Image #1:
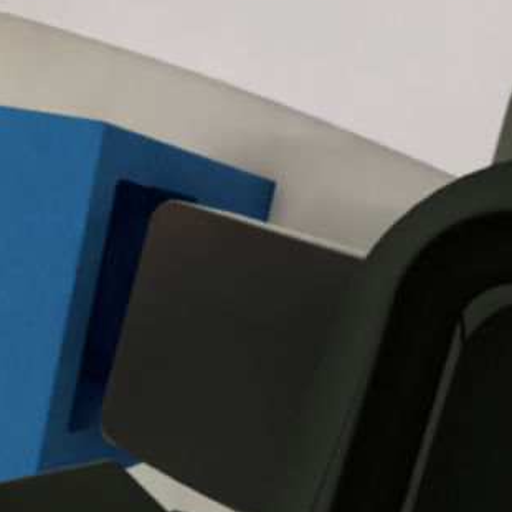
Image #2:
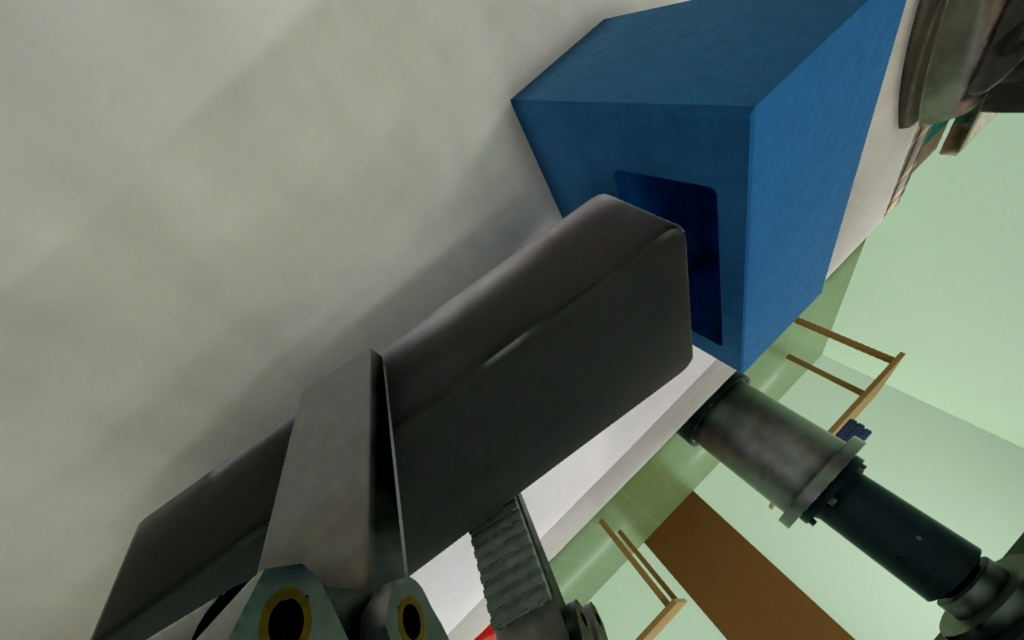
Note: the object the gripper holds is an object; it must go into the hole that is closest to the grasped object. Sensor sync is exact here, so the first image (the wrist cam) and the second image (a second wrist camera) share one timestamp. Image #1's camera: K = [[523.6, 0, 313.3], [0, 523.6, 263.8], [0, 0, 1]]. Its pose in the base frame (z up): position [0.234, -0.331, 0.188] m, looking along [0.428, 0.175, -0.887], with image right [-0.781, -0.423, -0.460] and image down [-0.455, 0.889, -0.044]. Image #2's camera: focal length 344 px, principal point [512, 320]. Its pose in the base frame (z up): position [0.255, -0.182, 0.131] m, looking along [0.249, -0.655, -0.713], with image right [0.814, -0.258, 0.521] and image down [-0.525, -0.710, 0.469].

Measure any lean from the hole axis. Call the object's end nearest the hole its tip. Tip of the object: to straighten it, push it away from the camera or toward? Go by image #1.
Away
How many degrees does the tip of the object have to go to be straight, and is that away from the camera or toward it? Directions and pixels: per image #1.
8°, away from the camera
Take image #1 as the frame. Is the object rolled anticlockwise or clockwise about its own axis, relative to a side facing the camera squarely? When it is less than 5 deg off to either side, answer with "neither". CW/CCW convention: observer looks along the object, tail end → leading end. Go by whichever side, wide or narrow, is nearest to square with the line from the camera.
Anticlockwise
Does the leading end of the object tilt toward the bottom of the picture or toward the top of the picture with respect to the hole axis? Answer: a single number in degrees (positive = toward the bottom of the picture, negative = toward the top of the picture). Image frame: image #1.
-1
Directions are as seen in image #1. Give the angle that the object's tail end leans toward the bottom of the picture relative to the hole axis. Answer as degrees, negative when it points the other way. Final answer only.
+1
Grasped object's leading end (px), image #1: [156, 313]
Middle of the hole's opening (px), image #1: [138, 306]
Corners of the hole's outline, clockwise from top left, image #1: [117, 177], [199, 197], [154, 410], [66, 434]
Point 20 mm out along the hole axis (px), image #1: [184, 324]
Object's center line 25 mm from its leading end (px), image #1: [223, 340]
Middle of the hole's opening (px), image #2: [673, 267]
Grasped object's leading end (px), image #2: [657, 283]
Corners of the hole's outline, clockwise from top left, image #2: [610, 166], [716, 188], [722, 347], [650, 307]
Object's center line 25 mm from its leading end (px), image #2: [601, 324]
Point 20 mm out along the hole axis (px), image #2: [634, 304]
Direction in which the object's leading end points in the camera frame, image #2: [0.81, -0.58, 0.04]
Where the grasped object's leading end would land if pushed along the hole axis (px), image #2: [673, 267]
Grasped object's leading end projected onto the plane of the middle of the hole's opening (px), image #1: [137, 306]
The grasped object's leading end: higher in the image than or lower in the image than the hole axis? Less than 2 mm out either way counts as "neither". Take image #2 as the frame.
neither
